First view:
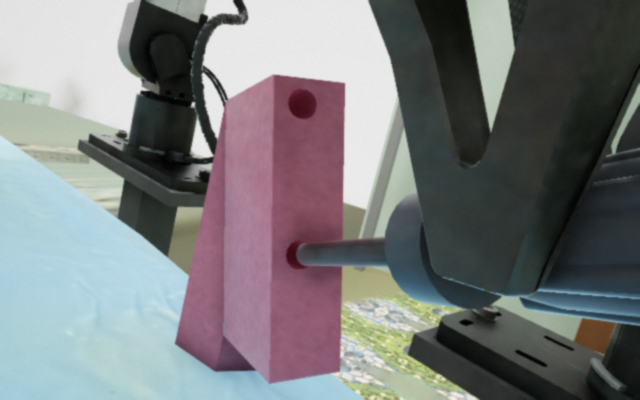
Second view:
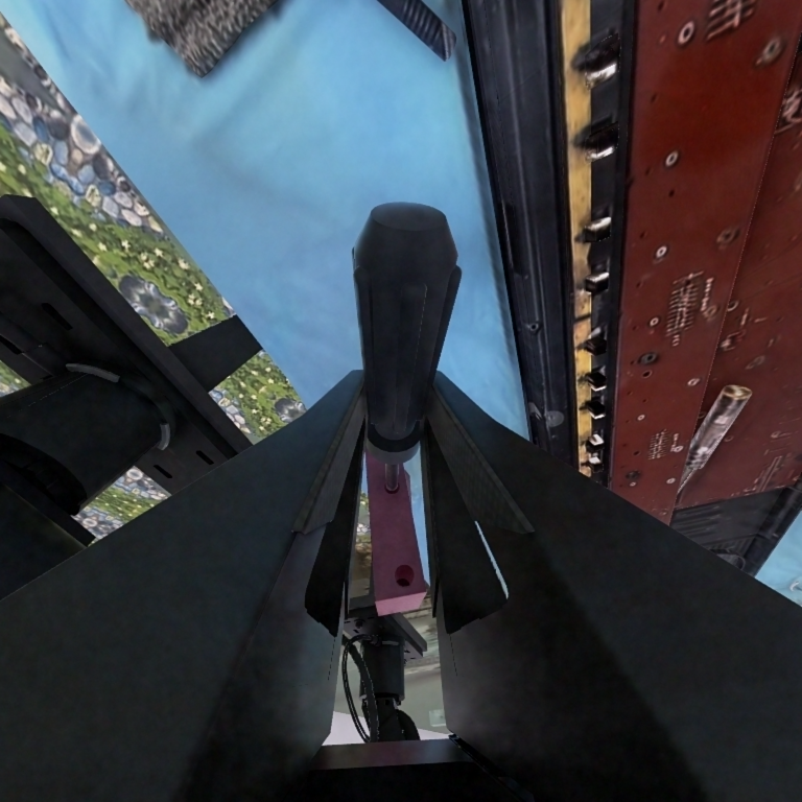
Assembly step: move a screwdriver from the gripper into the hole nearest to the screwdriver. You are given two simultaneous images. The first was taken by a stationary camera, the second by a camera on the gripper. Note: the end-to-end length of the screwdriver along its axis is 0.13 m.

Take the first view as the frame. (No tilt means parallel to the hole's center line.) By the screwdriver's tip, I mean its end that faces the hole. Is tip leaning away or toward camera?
away

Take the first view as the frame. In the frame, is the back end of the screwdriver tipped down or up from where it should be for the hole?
up

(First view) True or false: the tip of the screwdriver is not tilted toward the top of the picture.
True

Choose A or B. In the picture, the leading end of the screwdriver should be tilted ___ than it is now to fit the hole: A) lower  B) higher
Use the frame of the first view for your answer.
B
